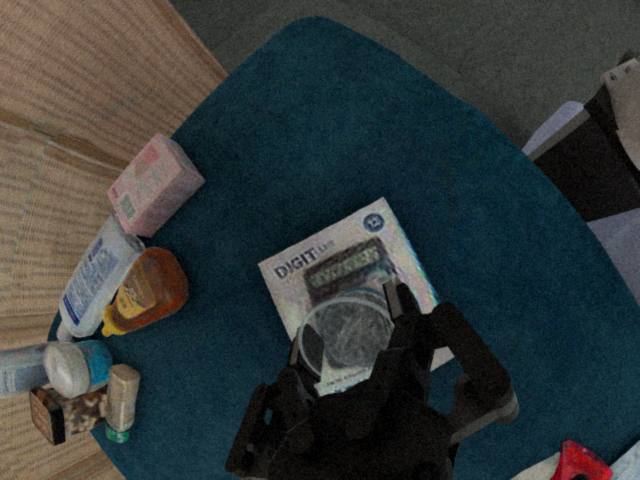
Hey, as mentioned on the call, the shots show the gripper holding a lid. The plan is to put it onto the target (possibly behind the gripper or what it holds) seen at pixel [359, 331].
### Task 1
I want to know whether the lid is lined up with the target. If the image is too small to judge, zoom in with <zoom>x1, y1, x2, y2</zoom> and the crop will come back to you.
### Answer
<zoom>290, 240, 440, 390</zoom>
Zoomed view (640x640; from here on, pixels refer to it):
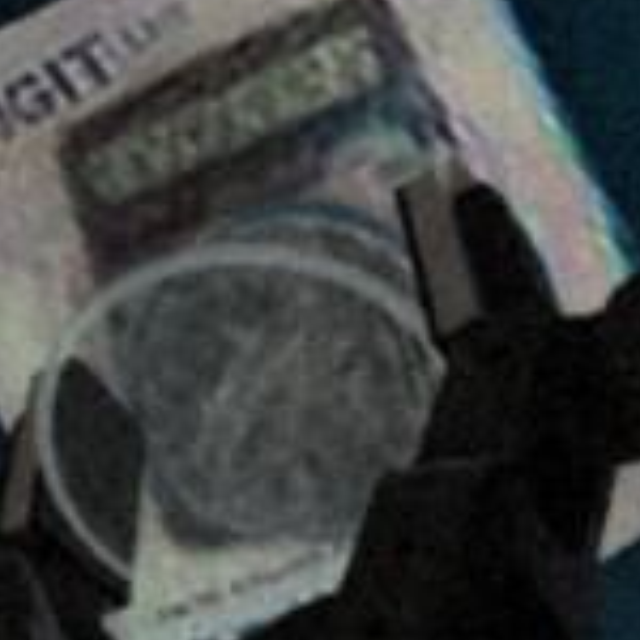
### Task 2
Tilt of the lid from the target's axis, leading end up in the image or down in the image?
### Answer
Up
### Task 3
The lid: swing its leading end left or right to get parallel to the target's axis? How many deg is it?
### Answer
3° left
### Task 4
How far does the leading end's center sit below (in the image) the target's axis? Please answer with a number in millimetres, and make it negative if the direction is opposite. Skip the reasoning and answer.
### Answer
-1.0
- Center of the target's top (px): [295, 388]
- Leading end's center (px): [259, 425]
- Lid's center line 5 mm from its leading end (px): [254, 444]
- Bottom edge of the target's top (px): [292, 558]
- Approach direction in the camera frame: [0.16, 0.11, 0.98]
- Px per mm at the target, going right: 6.2
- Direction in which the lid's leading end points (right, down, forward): [0.21, -0.20, 0.96]
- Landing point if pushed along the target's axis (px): [271, 382]
